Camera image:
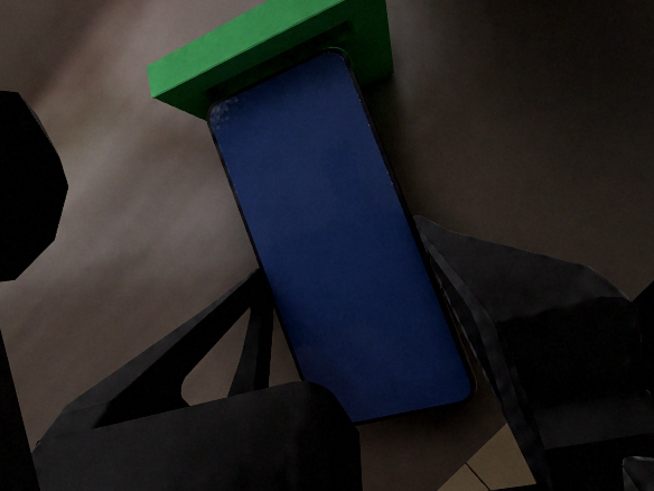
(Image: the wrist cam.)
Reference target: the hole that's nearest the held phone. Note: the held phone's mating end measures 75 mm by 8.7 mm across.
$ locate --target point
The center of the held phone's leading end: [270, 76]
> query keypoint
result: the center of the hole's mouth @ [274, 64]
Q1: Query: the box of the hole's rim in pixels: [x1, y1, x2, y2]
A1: [199, 23, 353, 99]
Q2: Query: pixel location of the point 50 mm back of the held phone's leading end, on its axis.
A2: [307, 175]
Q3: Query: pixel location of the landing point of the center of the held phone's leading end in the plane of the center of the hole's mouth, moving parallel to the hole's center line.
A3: [269, 73]
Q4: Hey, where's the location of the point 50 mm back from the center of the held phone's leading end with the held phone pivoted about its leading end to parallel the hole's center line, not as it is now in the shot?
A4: [298, 175]
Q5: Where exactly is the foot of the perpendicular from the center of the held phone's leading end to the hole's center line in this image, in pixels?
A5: [275, 68]
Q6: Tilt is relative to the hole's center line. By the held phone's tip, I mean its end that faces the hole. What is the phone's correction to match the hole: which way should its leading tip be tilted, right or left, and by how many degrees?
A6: Right, 4.4 degrees
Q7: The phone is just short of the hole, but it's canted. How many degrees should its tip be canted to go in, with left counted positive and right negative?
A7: -4.4°
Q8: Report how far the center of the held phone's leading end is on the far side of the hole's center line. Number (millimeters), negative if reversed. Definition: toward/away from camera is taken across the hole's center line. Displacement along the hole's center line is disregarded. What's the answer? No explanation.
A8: 5
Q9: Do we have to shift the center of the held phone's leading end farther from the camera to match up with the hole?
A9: No
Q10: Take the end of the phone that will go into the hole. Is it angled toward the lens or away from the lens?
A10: Toward the lens
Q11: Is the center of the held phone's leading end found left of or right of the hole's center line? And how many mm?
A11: Left, 3 mm
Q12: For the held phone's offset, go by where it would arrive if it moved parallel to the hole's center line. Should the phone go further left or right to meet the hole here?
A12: right
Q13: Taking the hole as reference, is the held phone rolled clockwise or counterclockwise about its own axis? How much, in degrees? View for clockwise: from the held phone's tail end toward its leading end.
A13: Clockwise, 1.8°
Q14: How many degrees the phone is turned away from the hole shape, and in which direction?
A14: 1.8° clockwise
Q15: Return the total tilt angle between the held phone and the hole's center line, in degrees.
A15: 11.5°
